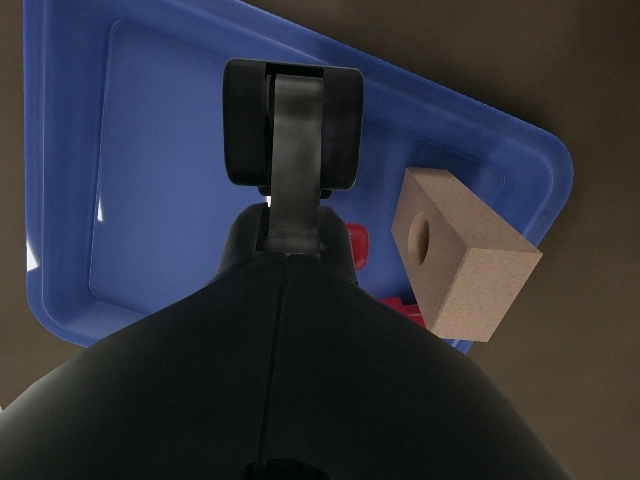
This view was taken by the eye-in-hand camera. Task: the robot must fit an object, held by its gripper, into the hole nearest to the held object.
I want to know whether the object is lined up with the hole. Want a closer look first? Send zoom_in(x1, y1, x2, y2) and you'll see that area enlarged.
zoom_in(320, 180, 470, 330)
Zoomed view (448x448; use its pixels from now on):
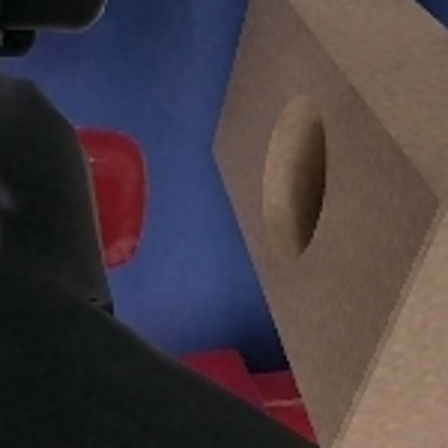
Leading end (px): (137, 201)
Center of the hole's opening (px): (291, 179)
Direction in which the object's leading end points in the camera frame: [1.00, 0.07, 0.03]
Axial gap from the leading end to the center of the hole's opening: 28 mm
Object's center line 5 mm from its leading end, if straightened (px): (111, 199)
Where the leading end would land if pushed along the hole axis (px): (282, 214)
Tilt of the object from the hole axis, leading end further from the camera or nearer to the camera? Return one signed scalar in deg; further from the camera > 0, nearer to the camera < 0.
1
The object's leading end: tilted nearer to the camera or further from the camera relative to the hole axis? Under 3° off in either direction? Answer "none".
none
